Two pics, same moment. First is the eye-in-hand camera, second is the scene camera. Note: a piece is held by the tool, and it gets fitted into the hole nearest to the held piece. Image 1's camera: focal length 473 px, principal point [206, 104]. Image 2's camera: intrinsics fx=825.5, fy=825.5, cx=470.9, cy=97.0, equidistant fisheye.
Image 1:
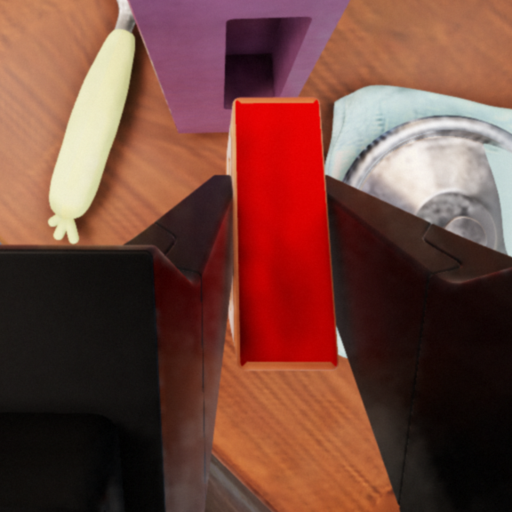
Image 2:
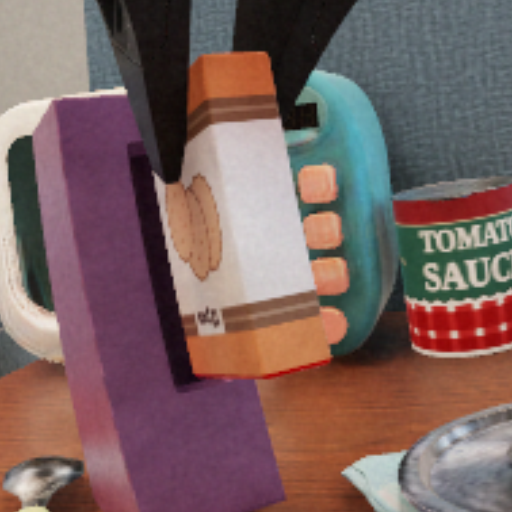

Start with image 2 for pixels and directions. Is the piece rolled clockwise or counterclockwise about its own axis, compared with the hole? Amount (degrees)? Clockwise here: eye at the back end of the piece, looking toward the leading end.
clockwise, 1°
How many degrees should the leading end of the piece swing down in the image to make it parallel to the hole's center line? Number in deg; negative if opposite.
-1
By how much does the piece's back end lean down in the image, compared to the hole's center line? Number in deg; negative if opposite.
-1
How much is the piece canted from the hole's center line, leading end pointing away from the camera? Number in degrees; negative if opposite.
+1
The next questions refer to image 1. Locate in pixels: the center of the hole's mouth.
[256, 74]
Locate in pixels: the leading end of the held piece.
[260, 136]
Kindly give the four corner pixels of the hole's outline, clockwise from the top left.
[226, 19], [313, 16], [275, 108], [223, 109]
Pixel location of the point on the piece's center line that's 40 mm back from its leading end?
[265, 295]
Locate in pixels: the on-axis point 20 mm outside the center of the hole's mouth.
[260, 142]
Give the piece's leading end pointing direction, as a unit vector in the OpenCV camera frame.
[0.00, -0.96, 0.29]
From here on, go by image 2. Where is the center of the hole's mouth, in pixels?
[178, 263]
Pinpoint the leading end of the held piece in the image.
[195, 239]
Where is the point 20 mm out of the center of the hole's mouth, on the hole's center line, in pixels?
[201, 255]
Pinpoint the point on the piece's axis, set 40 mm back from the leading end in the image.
[249, 215]
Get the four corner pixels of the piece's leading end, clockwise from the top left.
[142, 112], [201, 108], [253, 364], [193, 378]
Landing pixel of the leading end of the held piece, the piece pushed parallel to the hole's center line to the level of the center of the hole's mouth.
[174, 248]
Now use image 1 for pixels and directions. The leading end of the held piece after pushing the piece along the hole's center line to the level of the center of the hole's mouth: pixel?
[256, 69]
